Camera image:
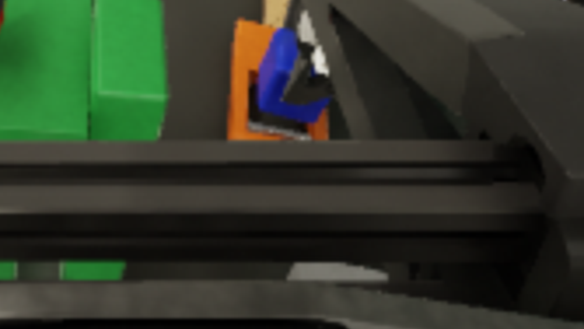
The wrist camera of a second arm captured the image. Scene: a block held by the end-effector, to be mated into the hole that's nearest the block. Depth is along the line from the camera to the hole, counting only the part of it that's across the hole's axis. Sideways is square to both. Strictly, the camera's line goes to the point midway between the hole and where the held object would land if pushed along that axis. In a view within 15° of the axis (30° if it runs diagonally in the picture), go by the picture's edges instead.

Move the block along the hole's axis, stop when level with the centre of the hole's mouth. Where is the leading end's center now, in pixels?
(280, 108)
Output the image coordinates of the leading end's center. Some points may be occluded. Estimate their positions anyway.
(285, 96)
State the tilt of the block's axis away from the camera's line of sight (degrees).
48°
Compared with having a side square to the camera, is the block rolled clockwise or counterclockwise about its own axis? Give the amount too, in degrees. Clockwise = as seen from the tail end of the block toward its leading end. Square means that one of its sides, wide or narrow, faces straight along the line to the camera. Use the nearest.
counterclockwise, 19°
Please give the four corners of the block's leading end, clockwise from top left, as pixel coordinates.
(258, 68), (311, 82), (314, 126), (257, 111)
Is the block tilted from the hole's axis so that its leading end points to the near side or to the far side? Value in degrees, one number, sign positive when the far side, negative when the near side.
-3
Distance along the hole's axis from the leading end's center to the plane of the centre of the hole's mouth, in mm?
Hard to tell from this far: about 0 to 42 mm. A closer look would help.
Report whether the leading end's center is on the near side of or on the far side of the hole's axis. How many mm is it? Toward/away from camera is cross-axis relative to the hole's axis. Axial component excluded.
Can't tell exactly from this view: somewhere between 10 mm to the near side and 4 mm to the far side. A closer look or another angle would help.
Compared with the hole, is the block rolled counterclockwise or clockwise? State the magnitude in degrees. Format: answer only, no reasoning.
0°
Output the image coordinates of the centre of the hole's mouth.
(280, 105)
